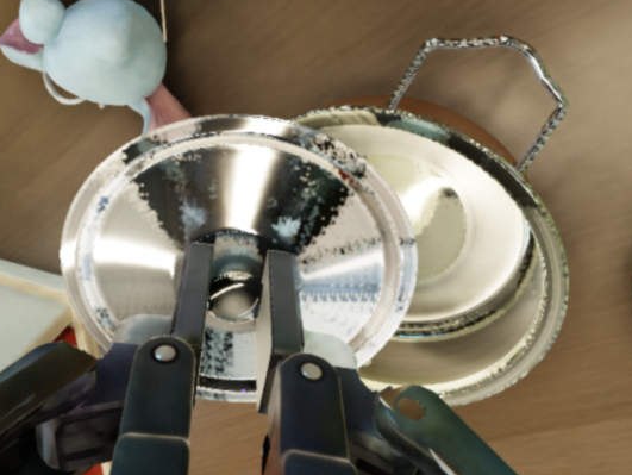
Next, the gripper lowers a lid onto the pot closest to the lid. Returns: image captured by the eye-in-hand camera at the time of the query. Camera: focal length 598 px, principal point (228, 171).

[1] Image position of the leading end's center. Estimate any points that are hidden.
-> (236, 273)
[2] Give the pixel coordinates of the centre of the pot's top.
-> (366, 273)
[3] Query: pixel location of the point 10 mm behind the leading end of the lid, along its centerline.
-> (235, 297)
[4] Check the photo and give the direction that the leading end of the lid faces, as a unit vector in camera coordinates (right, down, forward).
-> [0.05, -0.47, 0.88]
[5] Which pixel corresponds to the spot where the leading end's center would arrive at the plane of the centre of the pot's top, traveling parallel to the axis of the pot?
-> (259, 242)
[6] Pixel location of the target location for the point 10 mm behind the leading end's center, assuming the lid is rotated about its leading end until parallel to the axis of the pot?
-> (221, 294)
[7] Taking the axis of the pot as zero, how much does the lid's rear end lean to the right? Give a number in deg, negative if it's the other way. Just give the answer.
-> 21
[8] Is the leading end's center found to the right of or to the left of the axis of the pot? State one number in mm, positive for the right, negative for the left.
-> -32
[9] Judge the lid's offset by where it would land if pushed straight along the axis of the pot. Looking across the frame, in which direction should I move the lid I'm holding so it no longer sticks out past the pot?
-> To the right.
